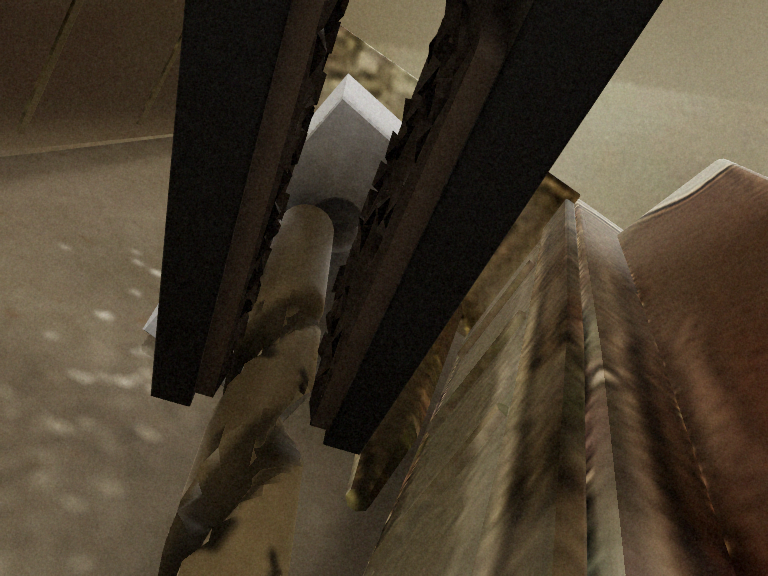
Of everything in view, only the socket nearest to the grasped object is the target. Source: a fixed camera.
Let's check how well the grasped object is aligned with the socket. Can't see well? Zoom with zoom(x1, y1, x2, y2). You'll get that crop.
zoom(180, 150, 400, 370)
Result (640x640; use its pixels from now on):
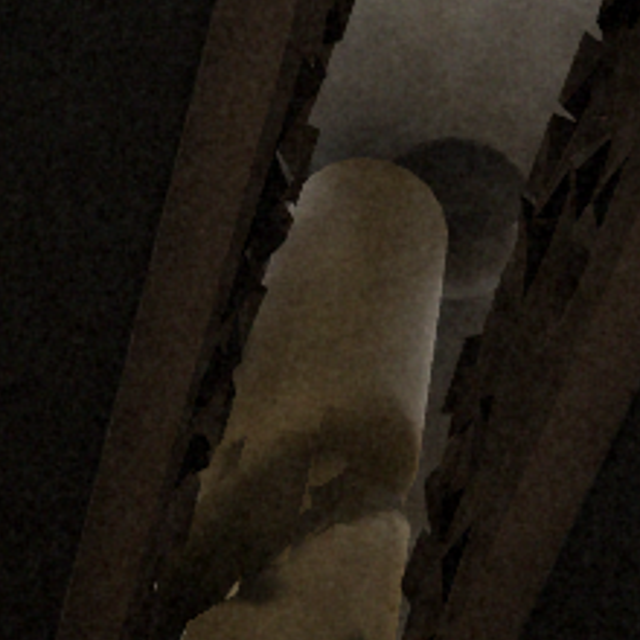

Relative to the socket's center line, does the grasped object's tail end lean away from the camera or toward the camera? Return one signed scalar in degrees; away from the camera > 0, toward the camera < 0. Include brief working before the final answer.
Leading end at (367, 232)
30 mm back along its center line: (321, 418)
If it were straight, that would be at (317, 427)
The difference has a component of 9.9 px toward the camera
At about 17.63 px/mm, that's 9.9 / 17.63 = 0.6 mm
Its tail end leans asin(0.6 / 30) = 1° that way, so its leading end points away from the camera
Answer: -1

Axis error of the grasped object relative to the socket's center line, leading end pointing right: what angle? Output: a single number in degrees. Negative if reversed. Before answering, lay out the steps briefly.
Leading end at (367, 232)
30 mm back along its center line: (321, 418)
If it were straight, that would be at (317, 427)
The difference has a component of 2.3 px right
At about 19.62 px/mm, that's 2.3 / 19.62 = 0.1 mm
Its tail end leans asin(0.1 / 30) = 0° that way
Answer: 0
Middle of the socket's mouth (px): (453, 219)
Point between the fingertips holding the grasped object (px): (301, 530)
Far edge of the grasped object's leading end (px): (352, 306)
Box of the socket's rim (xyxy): [368, 138, 537, 298]
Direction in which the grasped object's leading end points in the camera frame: [-0.02, -0.39, 0.92]
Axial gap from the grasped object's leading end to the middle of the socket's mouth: 2.5 mm
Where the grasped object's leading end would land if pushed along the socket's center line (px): (370, 219)
